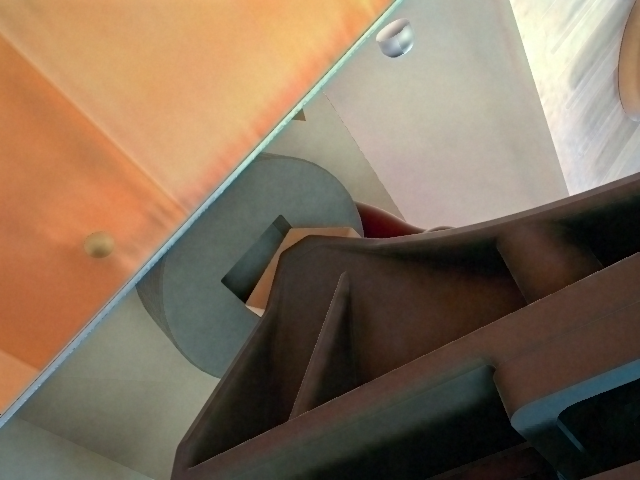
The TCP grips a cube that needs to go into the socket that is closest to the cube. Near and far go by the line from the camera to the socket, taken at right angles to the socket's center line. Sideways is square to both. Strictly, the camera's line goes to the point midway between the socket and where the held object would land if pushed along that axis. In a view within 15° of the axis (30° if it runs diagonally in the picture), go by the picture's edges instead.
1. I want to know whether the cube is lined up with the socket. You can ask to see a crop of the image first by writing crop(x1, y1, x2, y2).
crop(150, 140, 400, 390)
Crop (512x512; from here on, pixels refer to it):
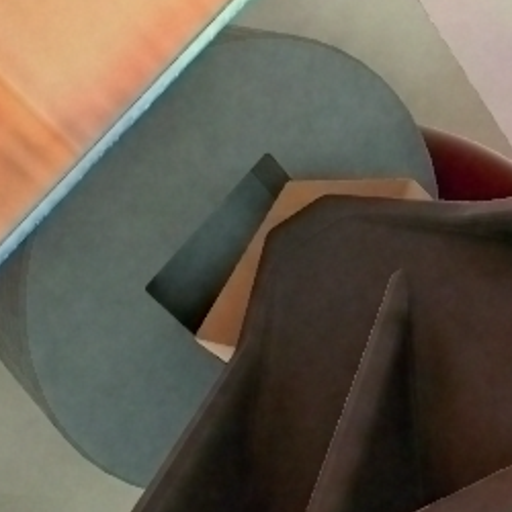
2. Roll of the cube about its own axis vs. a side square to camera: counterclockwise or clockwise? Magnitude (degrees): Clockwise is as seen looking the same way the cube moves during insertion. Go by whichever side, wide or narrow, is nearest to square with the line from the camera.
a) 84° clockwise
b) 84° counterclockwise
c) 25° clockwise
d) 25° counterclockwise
c
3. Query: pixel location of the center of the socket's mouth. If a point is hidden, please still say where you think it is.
x=261, y=274
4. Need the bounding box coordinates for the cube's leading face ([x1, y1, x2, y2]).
[191, 179, 399, 431]
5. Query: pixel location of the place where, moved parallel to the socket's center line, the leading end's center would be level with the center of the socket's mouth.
x=268, y=286
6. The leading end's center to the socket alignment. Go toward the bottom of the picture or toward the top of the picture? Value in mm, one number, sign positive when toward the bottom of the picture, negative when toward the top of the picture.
-1.2
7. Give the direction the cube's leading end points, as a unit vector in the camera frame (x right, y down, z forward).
[-0.63, -0.01, 0.78]
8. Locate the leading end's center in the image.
x=304, y=307
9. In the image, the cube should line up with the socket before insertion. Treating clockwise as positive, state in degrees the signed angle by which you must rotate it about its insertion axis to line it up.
+5°
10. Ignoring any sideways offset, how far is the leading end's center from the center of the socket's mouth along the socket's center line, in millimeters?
11.3 mm
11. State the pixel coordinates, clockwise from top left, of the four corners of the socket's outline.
x=267, y=150, x=362, y=262, x=254, y=391, x=143, y=288
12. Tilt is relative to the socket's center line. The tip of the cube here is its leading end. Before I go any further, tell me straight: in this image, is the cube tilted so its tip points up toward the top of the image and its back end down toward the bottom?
No
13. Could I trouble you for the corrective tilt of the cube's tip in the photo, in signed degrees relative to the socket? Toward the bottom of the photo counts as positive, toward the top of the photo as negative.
-12°
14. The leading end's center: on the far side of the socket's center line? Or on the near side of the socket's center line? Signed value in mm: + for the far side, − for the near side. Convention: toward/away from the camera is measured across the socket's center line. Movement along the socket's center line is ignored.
2.6
